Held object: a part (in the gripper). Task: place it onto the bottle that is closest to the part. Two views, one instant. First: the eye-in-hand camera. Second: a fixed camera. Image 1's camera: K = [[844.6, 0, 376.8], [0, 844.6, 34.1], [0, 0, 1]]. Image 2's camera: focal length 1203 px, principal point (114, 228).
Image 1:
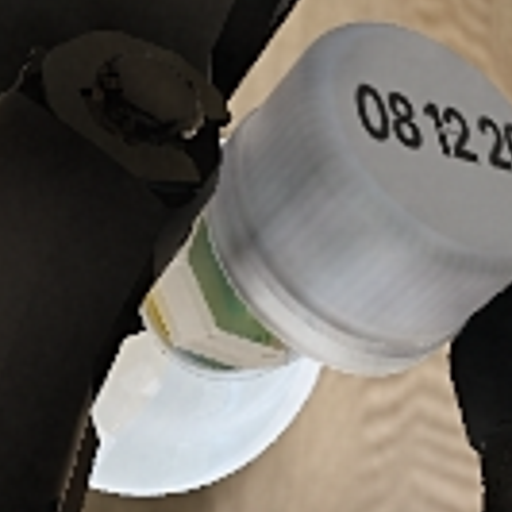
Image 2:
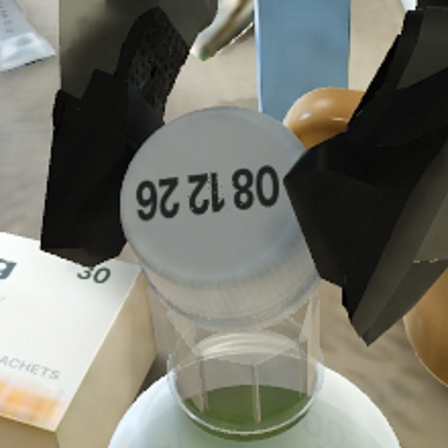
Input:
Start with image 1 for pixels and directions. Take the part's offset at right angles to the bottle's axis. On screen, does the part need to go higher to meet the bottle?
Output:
Yes
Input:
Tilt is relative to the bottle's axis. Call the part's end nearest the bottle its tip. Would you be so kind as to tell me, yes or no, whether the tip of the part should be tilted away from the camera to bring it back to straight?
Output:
Yes
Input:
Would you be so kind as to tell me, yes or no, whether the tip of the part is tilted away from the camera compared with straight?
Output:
No
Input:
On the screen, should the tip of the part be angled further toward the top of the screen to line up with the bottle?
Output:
Yes
